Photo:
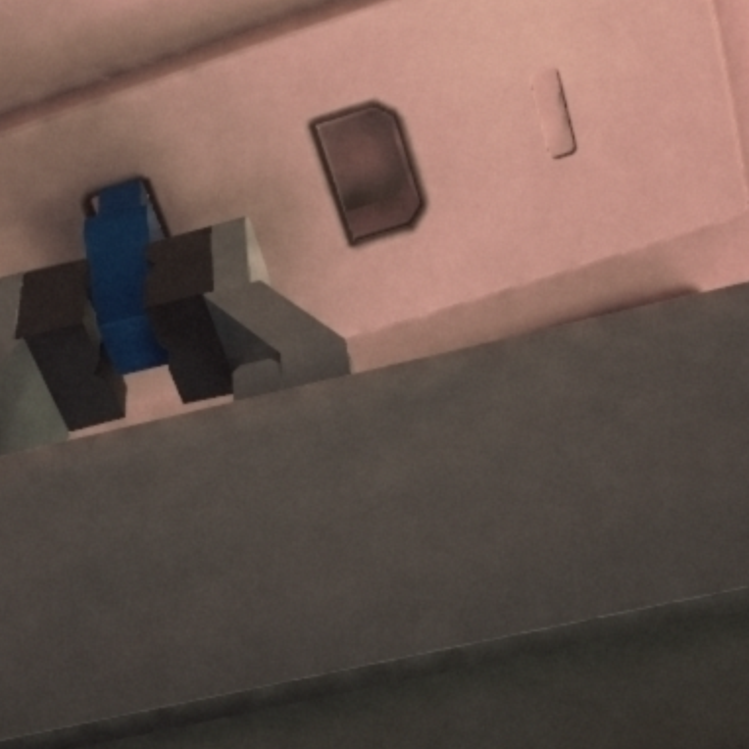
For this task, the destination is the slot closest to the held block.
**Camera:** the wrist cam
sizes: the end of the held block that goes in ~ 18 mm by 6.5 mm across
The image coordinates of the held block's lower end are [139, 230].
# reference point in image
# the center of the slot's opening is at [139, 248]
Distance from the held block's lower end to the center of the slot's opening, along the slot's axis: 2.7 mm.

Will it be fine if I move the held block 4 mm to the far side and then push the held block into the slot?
Not yet. Swing the held block's tail end 13 degrees to the near side, pivoting on its leading end. Then make that move, and push it straight in.
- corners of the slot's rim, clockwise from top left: [89, 199], [142, 181], [187, 295], [135, 312]
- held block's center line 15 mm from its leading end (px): [138, 293]
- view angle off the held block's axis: 36 degrees
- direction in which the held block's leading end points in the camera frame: [-0.04, -0.61, 0.79]
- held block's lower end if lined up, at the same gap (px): [138, 255]
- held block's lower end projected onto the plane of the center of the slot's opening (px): [139, 223]
